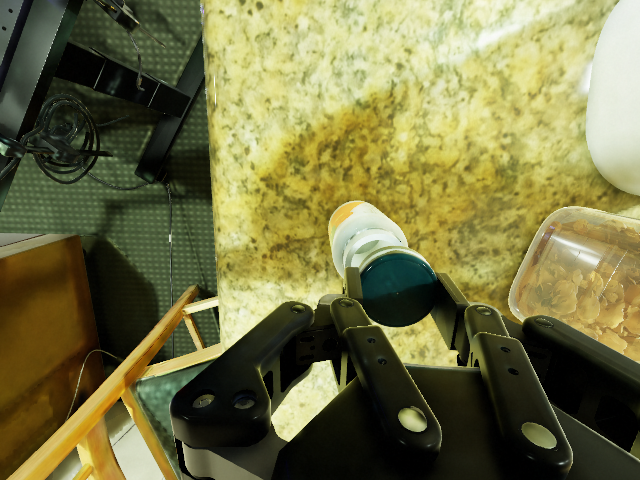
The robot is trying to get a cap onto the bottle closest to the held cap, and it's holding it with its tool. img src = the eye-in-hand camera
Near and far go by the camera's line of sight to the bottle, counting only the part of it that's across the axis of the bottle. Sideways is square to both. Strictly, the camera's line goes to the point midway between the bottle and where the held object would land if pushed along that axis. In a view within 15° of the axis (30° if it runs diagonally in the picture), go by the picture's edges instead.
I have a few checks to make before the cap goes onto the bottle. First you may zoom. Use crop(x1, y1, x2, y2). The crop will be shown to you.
crop(330, 200, 460, 330)
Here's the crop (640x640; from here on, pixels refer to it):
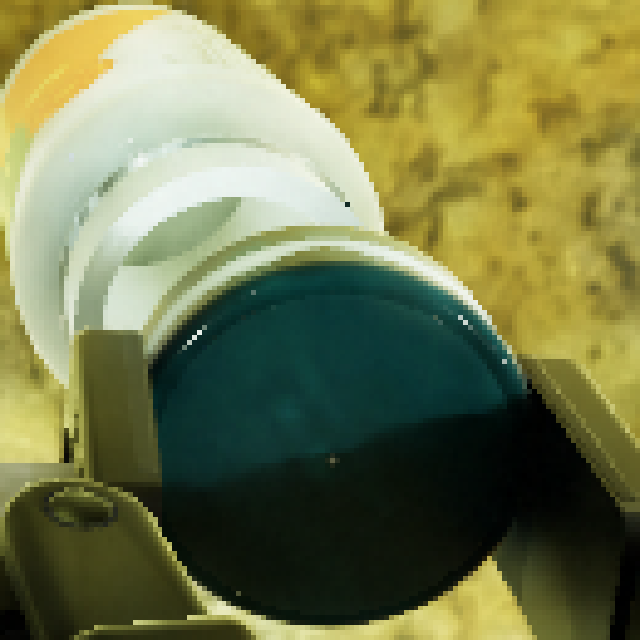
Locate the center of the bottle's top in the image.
(233, 322)
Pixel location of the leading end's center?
(310, 399)
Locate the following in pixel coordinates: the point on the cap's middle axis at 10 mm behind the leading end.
(325, 440)
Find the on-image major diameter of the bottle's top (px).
323 px
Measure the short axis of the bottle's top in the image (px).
296 px
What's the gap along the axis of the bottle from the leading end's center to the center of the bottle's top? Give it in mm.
18 mm
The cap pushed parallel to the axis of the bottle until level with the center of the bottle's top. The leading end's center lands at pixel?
(276, 342)
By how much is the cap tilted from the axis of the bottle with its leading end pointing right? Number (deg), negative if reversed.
5
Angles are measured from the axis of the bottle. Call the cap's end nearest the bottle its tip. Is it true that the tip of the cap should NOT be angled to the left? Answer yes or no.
no
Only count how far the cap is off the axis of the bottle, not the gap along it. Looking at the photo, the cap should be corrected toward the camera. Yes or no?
Yes
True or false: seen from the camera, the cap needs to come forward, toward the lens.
True
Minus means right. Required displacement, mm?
3 mm
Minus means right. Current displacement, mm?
-3 mm
